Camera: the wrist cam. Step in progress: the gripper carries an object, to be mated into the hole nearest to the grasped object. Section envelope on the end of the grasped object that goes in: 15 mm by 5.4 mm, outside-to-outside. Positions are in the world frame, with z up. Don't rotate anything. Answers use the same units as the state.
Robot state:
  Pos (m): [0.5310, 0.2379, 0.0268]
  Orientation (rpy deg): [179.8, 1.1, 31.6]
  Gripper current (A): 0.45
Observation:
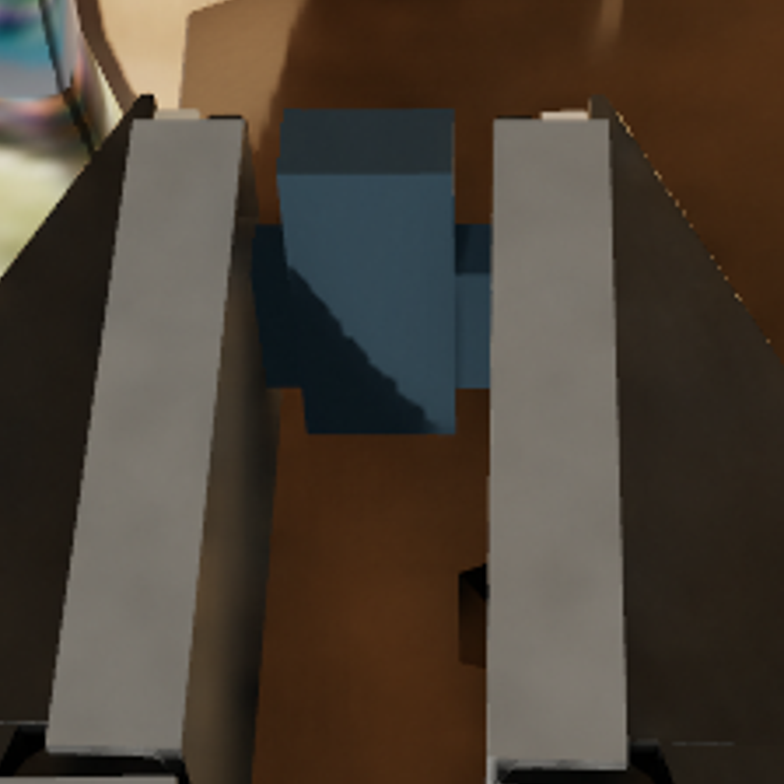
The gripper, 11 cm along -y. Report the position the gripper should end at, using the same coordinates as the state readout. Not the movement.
[0.5310, 0.1279, 0.0268]
